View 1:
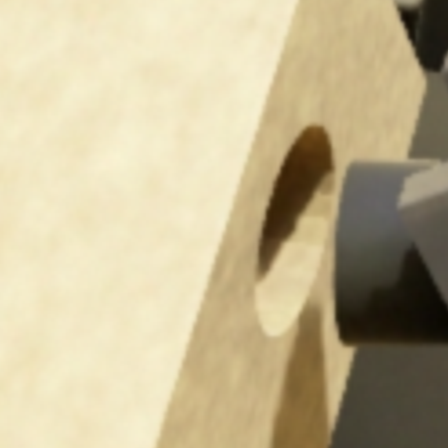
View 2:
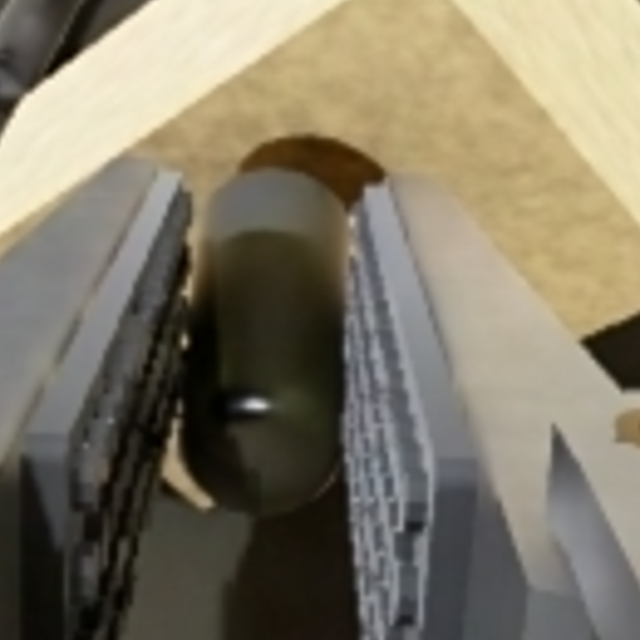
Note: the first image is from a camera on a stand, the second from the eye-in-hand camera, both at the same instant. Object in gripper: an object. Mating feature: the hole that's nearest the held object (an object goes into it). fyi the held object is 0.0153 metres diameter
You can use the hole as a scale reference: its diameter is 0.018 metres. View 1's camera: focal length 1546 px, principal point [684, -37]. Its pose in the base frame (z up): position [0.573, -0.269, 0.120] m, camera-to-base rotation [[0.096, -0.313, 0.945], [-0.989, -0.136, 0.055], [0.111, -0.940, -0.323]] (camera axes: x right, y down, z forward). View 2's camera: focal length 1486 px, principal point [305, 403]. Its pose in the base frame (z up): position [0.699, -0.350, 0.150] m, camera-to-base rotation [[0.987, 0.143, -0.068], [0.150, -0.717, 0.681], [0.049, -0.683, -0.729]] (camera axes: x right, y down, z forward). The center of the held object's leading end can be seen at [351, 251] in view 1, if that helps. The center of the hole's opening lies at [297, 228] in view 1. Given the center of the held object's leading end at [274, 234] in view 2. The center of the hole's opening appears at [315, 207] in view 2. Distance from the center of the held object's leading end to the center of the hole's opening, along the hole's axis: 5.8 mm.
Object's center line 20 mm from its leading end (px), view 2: [265, 364]
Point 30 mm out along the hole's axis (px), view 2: [254, 418]
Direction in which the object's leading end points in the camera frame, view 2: [0.03, -0.67, 0.74]
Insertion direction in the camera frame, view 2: [0.18, -0.71, 0.68]
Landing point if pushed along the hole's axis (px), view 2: [285, 198]
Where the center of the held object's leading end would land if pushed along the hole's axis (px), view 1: [283, 240]

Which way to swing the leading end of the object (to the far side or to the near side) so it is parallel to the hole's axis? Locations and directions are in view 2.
Near side

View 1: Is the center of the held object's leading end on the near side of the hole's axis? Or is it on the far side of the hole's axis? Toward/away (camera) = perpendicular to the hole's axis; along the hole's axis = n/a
Near side

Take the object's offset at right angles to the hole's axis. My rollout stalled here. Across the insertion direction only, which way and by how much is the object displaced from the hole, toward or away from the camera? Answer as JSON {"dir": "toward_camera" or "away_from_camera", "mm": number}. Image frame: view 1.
{"dir": "toward_camera", "mm": 3.0}
